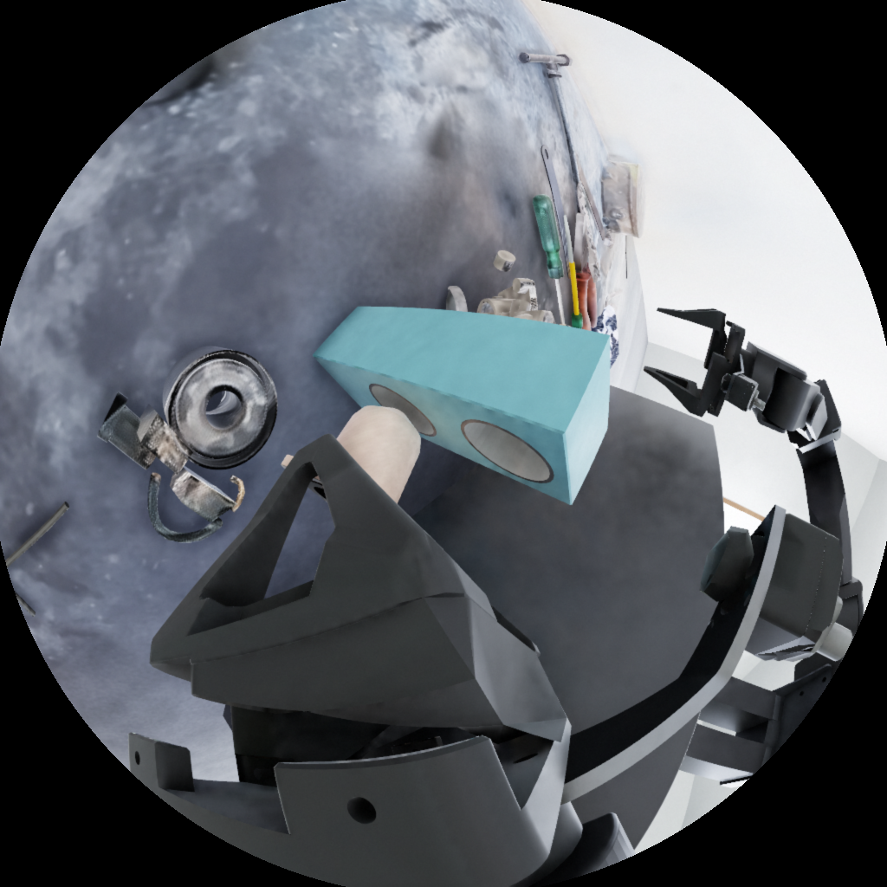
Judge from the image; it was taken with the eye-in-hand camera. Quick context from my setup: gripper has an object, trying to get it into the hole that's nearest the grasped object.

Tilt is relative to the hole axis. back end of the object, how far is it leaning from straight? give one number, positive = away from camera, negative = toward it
-13.4°

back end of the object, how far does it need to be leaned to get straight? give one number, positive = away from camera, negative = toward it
+13.4°

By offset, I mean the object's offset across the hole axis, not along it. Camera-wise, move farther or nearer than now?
Farther

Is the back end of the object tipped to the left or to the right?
right
